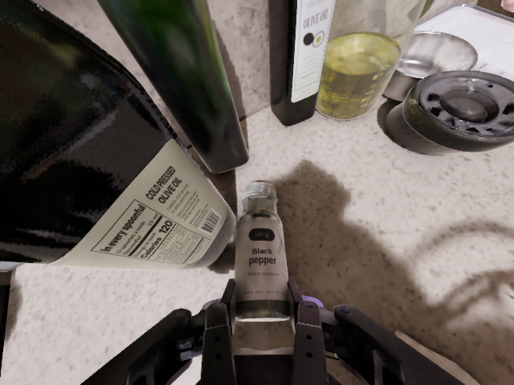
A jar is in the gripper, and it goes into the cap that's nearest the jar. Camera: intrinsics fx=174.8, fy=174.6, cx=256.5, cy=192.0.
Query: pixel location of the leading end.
(259, 207)

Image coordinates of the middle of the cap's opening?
(258, 202)

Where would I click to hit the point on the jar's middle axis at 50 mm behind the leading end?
(260, 253)

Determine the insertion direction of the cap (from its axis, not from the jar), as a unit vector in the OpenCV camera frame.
[-0.04, -0.88, 0.48]

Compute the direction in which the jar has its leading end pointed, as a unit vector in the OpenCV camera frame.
[-0.01, -0.77, 0.63]

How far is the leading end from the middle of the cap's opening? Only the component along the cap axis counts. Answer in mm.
7.9 mm

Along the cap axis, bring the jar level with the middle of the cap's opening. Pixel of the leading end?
(259, 201)

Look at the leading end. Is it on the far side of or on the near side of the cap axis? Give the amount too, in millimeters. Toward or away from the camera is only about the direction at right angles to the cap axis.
Unclear from this view: probably between 4.0 mm to the near side and 7.0 mm to the far side. A closer look or another angle would help.

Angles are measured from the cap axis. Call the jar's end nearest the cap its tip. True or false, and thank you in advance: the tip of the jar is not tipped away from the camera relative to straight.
False

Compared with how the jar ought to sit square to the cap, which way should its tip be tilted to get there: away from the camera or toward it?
Toward it
